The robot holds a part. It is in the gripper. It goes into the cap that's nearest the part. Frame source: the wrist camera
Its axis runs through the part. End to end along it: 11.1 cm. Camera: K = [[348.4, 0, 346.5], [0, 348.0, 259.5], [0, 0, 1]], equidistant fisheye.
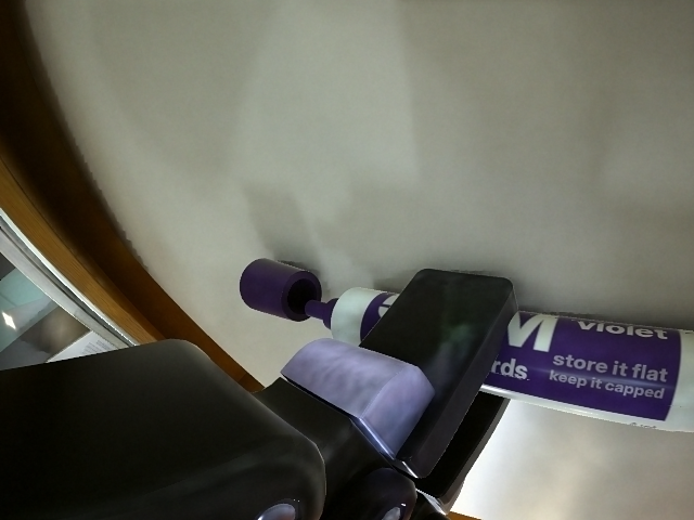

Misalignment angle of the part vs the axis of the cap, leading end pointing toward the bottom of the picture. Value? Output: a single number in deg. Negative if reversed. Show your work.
Leading end at [306, 307]
50 mm back along its center line: [461, 343]
If it were straight, that would be at [458, 352]
The difference has a component of 9.2 px toward the top of the picture
At about 4.78 px/mm, that's 9.2 / 4.78 = 1.9 mm
Its tail end leans asin(1.9 / 50) = 2° that way, so its leading end points toward the bottom of the picture
=> 2
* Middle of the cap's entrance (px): [302, 296]
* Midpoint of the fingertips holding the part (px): [478, 319]
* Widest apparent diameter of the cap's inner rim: 36 px
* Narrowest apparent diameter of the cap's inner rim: 28 px
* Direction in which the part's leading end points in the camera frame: [-0.72, -0.07, 0.69]
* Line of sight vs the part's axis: 41°
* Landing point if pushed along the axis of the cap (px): [301, 305]
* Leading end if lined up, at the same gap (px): [307, 298]
